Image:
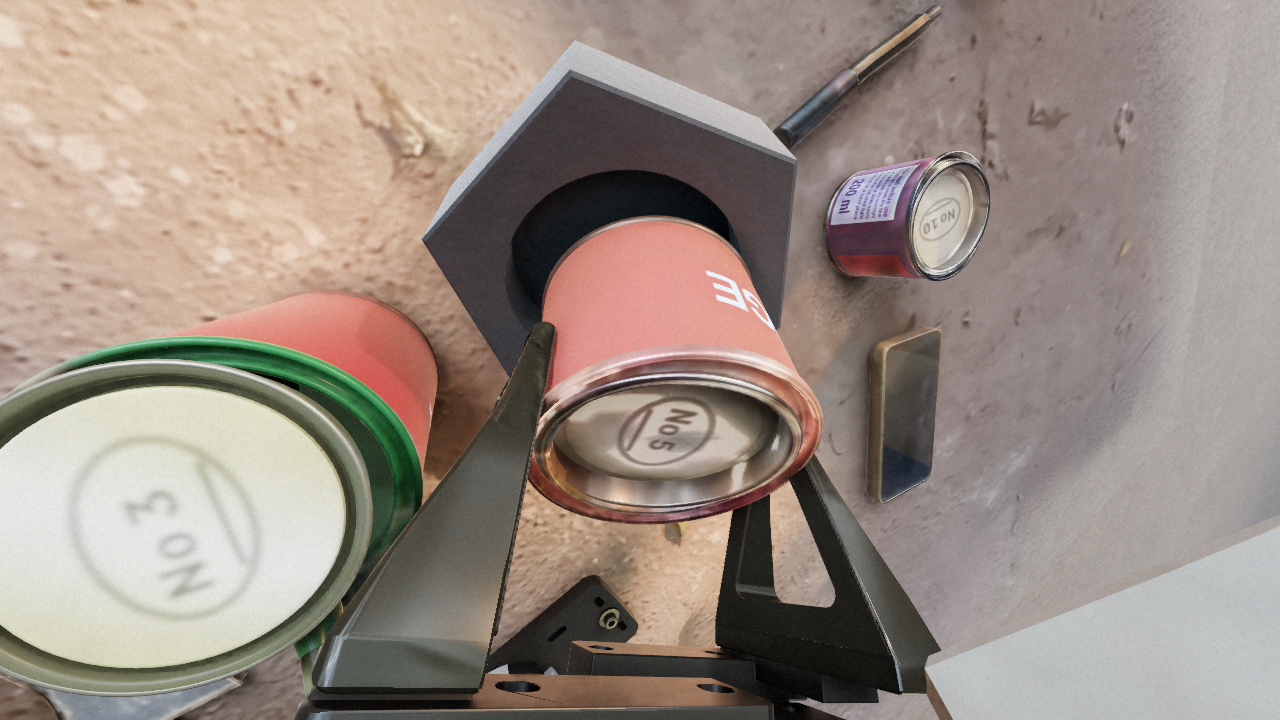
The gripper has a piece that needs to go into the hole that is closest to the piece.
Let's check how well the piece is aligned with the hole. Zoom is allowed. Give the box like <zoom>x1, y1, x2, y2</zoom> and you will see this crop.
<zoom>440, 90, 940, 590</zoom>
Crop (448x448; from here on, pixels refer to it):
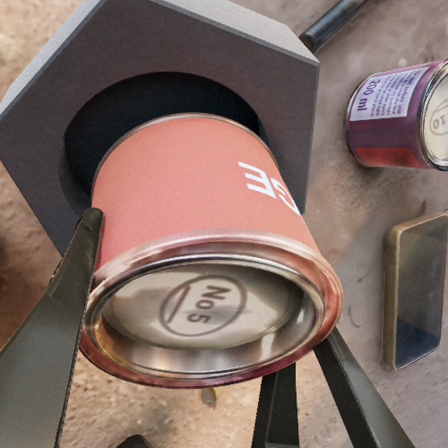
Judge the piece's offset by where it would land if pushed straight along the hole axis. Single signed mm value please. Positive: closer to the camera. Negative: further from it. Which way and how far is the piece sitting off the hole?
-12
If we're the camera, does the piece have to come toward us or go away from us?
toward us
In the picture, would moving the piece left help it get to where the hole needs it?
Yes
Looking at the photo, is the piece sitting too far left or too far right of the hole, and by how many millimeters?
Too far right, 7 mm
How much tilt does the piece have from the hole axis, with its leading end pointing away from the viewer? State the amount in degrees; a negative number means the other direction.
3
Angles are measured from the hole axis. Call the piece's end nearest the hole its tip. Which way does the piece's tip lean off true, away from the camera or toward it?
Away
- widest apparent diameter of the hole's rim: 212 px
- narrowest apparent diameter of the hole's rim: 178 px
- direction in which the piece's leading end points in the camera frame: [-0.06, -0.69, 0.72]
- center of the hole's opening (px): (166, 179)
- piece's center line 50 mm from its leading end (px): (198, 296)
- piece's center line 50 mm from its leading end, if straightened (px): (200, 299)
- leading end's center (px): (186, 202)
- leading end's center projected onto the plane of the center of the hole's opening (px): (186, 199)
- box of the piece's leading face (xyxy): [91, 111, 279, 266]
